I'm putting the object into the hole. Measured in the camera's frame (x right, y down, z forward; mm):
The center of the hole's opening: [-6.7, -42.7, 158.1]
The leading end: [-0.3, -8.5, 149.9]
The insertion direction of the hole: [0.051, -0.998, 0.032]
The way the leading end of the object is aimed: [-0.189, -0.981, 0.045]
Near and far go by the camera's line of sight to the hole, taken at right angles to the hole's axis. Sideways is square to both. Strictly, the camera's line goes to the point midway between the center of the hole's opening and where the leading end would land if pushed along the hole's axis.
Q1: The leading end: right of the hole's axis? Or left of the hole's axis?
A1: right
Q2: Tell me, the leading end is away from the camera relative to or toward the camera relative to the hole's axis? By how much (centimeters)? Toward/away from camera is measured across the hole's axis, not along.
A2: toward, 0.73 cm
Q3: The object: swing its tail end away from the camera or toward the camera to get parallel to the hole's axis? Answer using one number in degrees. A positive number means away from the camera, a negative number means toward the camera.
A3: +1
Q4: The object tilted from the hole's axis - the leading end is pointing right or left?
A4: left
